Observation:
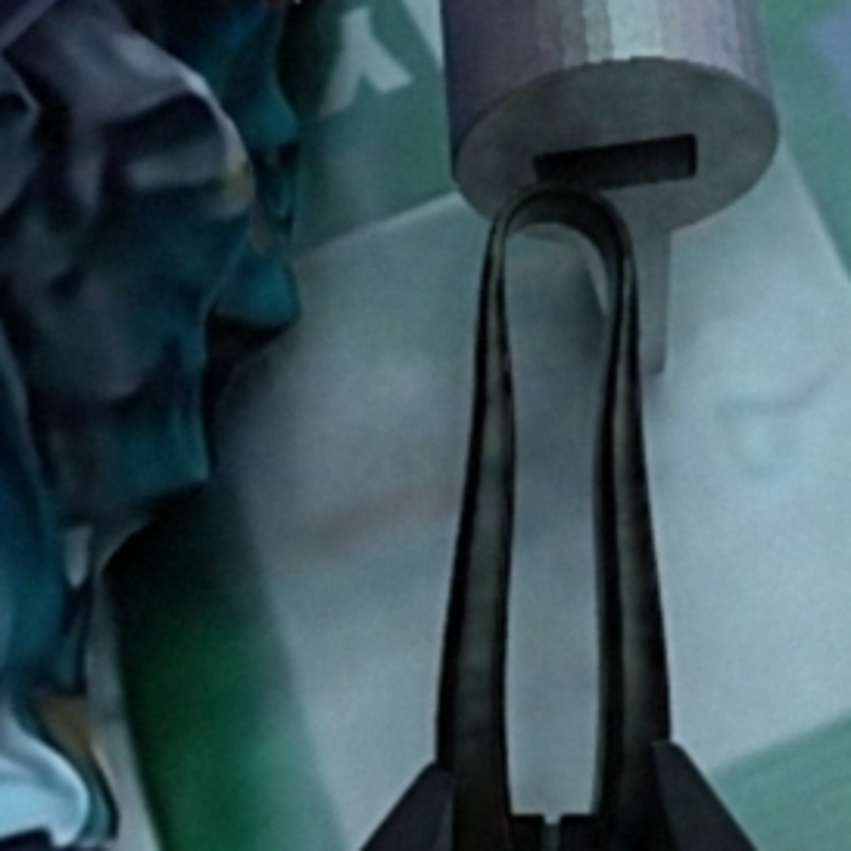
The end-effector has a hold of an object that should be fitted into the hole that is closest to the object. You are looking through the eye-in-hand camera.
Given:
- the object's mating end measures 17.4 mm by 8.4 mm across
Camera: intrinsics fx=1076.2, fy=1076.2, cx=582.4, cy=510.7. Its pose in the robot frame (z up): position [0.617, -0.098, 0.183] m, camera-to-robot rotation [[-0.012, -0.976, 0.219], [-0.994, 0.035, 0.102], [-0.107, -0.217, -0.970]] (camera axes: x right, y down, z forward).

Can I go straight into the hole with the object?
No. Tilt the object's tail end 5 deg right, pivoting on its leading end. Twist it 17 deg counterclockwise, as seen from its tail end. Shift the object 0.71 cm right and 0.15 cm closer to the camera. Then slide it straight in.
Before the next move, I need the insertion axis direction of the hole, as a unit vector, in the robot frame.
[1.00, 0.08, 0.00]
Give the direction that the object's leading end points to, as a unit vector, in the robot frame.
[1.00, -0.01, -0.01]
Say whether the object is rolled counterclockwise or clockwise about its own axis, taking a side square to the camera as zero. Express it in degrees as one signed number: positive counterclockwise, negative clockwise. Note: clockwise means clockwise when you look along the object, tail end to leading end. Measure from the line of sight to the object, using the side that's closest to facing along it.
-9
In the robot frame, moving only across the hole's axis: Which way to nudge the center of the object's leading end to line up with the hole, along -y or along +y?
-y
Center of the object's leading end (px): (557, 196)
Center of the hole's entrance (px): (616, 167)
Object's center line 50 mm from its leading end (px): (554, 626)
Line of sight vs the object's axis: 61 deg
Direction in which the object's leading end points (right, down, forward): [0.00, -0.97, 0.23]
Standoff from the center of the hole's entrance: 0.19 cm
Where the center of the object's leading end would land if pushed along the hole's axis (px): (556, 181)
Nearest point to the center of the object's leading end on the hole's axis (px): (618, 182)
